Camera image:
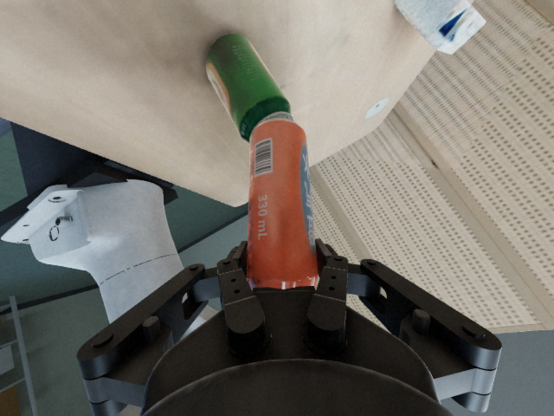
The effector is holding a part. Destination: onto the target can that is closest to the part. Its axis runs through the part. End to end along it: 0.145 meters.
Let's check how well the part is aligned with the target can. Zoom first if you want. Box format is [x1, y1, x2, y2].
[170, 50, 490, 370]
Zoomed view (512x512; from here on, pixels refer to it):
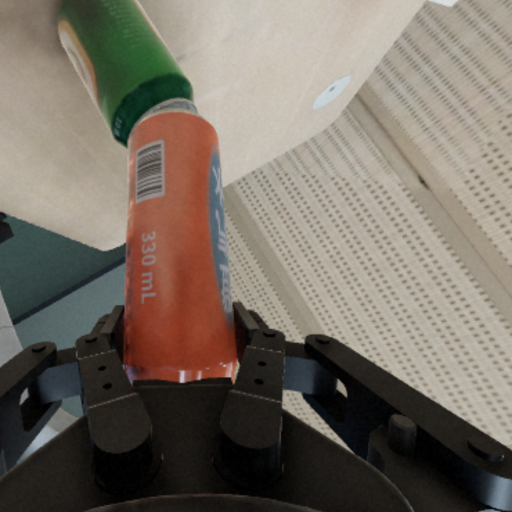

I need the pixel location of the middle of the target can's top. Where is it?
(164, 134)

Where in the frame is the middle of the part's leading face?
(173, 136)

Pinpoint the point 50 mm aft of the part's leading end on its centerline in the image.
(175, 208)

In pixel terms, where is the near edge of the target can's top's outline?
(151, 112)

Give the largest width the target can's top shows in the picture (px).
80 px

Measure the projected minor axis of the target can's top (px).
44 px

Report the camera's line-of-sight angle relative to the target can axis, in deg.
58°

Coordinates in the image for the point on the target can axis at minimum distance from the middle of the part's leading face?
(174, 150)

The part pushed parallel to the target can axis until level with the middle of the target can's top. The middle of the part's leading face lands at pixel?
(162, 118)

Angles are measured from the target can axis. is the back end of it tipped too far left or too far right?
left

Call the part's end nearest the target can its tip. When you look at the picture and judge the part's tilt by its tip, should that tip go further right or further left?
The tip should go further left.

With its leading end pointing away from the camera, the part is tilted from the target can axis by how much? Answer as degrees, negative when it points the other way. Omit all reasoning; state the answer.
13

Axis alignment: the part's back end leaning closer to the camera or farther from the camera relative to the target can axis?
Closer

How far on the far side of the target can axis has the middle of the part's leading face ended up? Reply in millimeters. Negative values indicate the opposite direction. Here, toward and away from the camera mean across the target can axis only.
-15.8
